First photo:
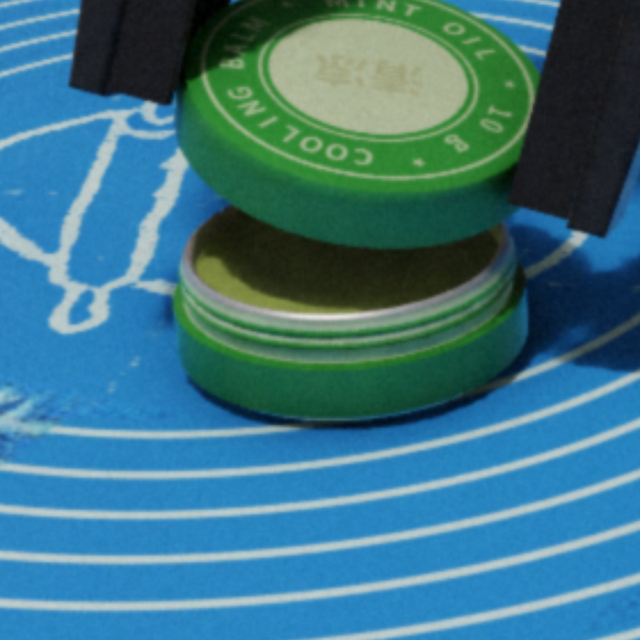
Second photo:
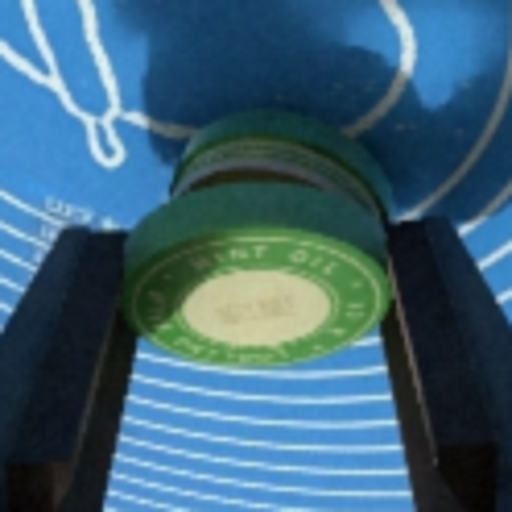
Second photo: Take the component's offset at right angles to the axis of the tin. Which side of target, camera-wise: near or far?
Near.
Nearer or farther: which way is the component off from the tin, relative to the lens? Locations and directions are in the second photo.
Nearer
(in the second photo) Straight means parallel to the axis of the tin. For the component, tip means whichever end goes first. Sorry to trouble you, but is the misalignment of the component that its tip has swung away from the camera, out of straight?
No
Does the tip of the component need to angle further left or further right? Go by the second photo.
Further right
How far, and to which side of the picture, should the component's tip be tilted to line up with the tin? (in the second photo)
15° to the right
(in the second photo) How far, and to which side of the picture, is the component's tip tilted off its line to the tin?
15° to the left
